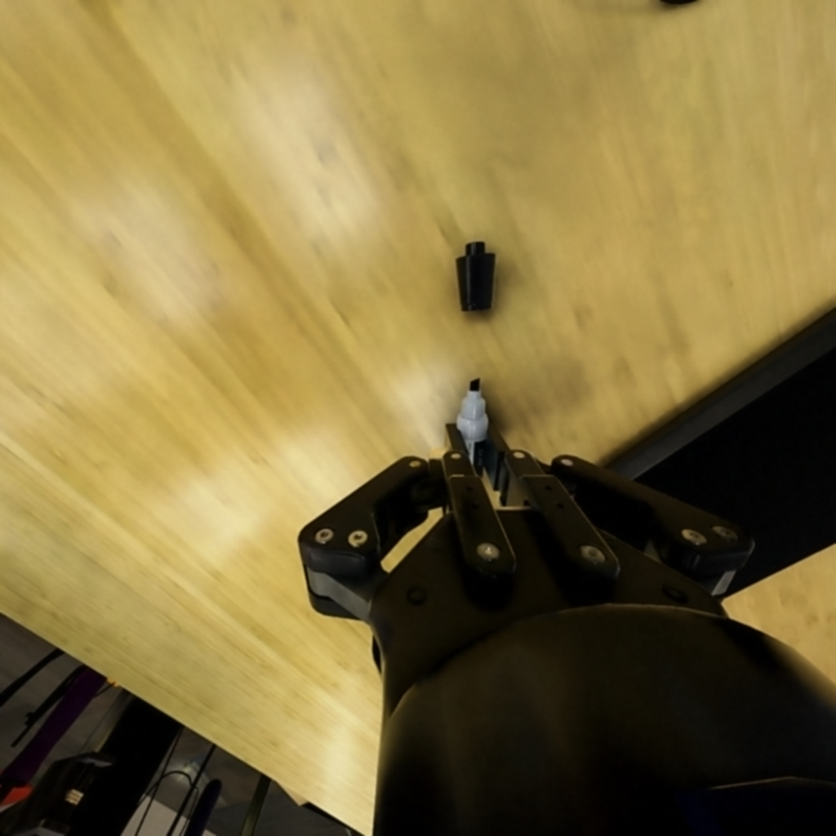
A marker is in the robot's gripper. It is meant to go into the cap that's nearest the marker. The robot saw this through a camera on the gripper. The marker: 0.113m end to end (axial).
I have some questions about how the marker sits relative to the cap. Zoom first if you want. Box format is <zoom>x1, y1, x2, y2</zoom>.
<zoom>410, 300, 560, 450</zoom>
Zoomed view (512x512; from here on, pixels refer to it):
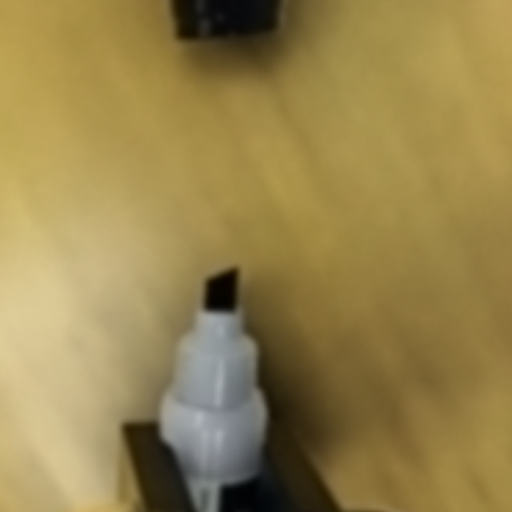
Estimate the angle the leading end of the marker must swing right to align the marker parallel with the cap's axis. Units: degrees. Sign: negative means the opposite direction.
-5
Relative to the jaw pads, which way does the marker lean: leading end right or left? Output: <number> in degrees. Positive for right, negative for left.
-1
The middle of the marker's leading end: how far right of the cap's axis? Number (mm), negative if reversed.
-0.5
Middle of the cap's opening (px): (227, 36)
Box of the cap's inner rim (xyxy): [180, 31, 274, 40]
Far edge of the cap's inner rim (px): (227, 34)
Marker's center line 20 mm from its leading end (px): (220, 388)
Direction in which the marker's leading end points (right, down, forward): [-0.01, -0.92, -0.39]
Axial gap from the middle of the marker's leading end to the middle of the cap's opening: 32.6 mm
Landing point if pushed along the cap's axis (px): (223, 37)
